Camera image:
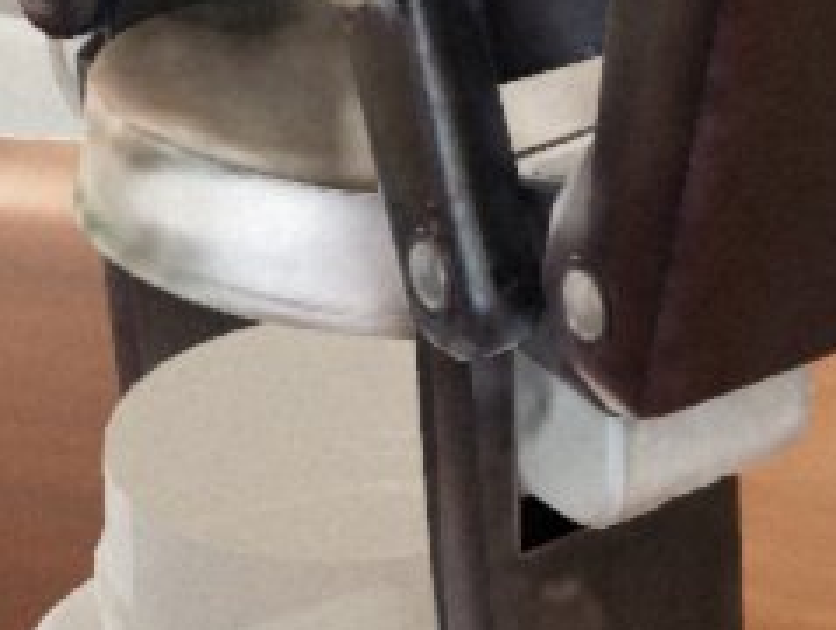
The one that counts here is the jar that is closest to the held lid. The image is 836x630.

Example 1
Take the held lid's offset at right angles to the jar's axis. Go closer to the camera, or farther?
Closer.
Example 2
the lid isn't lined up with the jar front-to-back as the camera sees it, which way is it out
back, away from the camera
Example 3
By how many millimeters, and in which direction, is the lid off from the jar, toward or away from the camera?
3.9 mm away from the camera
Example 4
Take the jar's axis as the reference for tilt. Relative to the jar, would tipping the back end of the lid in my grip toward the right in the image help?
No
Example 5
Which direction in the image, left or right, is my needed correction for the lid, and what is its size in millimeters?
Left, 3.0 mm
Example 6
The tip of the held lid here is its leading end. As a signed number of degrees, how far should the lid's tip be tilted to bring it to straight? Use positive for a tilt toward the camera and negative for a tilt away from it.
-6°
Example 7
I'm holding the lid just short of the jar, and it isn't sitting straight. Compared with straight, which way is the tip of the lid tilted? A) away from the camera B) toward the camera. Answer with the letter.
B
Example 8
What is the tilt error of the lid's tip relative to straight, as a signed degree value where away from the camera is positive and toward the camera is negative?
-6°
